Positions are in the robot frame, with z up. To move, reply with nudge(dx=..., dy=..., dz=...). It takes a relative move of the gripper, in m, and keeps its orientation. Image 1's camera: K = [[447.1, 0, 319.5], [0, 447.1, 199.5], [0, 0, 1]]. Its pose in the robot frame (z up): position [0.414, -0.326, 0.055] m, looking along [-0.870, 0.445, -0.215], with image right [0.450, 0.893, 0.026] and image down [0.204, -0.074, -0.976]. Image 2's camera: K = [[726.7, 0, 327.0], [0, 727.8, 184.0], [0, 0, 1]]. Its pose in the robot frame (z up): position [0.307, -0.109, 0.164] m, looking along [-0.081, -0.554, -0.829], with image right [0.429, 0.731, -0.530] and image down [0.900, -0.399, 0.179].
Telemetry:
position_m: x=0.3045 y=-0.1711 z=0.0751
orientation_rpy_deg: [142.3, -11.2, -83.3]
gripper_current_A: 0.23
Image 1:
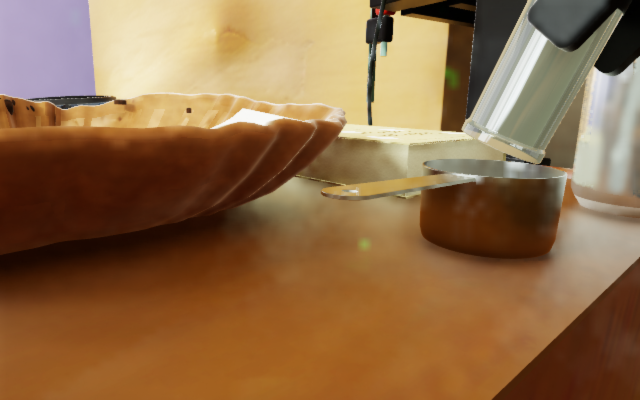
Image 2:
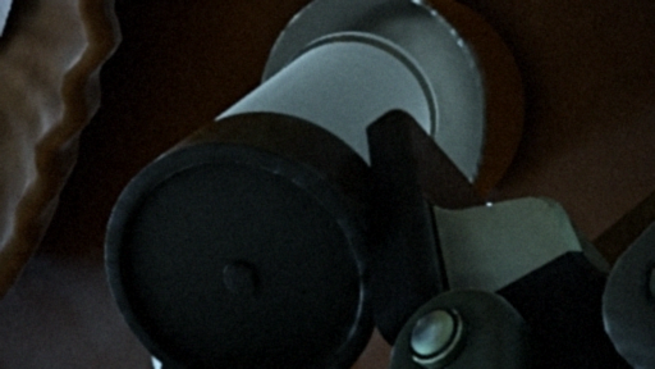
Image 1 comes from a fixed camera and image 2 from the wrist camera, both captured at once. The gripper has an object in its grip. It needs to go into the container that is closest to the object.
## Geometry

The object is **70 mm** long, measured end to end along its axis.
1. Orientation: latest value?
[142.3, -11.2, -83.3]
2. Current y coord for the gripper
-0.1711 m
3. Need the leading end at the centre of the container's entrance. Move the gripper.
nudge(dx=0.0000, dy=-0.0036, dz=-0.0087)
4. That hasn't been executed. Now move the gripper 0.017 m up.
nudge(dx=0.0000, dy=0.0000, dz=0.0170)
